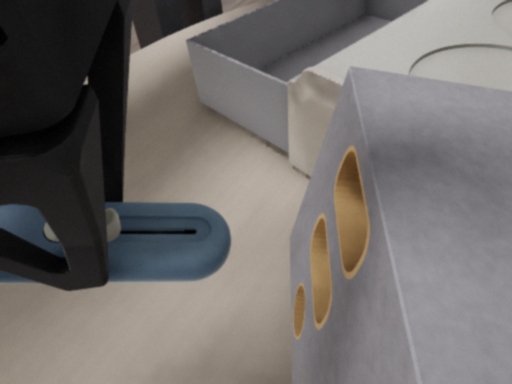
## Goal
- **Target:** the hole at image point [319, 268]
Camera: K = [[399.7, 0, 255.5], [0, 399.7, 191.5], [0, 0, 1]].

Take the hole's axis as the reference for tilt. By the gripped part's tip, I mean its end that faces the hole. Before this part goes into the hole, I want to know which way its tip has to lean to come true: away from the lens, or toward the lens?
Toward the lens

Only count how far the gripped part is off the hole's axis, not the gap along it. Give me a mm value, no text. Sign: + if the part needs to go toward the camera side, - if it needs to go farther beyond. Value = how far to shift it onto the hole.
15.7

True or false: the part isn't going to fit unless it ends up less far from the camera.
True

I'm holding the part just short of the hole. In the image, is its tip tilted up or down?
Up

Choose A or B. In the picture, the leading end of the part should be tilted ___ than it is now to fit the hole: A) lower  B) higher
A

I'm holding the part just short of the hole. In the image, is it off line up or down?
up

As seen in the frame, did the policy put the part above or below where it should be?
Above
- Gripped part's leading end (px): (231, 240)
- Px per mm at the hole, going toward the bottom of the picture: 3.0
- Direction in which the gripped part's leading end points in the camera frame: [0.99, 0.02, 0.13]
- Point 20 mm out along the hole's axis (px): (261, 261)
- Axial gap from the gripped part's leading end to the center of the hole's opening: 30.3 mm
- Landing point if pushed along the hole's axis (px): (310, 250)
